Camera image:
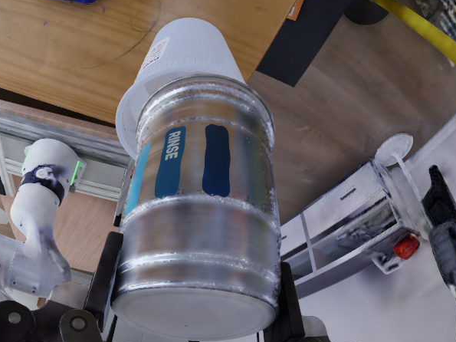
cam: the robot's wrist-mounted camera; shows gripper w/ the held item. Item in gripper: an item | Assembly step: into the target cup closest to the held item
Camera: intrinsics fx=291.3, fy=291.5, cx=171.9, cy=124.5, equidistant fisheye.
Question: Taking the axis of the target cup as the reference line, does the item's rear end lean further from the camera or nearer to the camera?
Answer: Nearer
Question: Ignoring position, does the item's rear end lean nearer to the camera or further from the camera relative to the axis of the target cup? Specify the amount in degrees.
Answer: 8° nearer
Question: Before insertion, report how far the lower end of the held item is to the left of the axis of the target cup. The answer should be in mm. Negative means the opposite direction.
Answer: -11.0
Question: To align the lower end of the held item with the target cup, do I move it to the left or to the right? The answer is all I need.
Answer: Left
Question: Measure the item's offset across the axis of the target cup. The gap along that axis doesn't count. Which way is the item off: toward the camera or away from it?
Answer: Toward the camera, 14.8 mm.
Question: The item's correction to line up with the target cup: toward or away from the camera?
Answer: Away
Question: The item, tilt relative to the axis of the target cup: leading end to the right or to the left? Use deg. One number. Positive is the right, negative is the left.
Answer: 3
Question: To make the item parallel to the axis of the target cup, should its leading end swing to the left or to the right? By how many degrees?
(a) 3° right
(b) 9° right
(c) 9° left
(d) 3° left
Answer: d
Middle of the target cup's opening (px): (189, 132)
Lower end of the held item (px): (205, 138)
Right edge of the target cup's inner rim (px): (260, 130)
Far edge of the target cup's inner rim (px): (191, 177)
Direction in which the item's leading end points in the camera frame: [0.11, -0.54, 0.84]
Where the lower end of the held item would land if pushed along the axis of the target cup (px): (203, 116)
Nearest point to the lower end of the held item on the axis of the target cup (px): (189, 153)
